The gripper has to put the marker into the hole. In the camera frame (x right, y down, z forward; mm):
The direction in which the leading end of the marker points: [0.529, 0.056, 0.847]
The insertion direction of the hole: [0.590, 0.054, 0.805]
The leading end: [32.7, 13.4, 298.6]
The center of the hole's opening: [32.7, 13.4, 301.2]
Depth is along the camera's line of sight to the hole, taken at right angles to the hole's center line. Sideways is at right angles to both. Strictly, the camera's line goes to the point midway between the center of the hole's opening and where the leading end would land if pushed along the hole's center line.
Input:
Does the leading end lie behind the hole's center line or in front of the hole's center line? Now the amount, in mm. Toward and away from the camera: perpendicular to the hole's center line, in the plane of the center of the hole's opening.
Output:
1.6 mm in front
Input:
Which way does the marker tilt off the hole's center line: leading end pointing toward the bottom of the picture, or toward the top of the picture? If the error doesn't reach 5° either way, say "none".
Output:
none
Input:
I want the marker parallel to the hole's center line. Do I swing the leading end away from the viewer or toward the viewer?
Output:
Toward
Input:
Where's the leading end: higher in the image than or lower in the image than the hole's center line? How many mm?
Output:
0.1 mm lower
